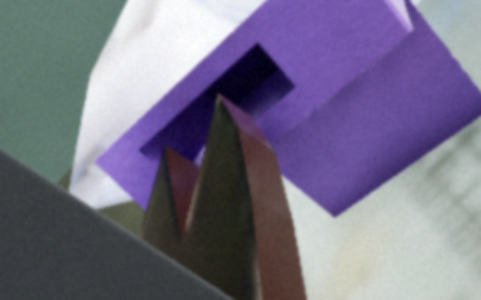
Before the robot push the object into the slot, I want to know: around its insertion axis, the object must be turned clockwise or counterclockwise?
Clockwise

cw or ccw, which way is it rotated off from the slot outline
ccw

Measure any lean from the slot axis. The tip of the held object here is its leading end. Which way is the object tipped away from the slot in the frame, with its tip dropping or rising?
rising

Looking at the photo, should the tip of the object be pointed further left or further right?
It should be pointed further right.

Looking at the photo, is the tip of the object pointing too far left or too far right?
It's pointing too far left.
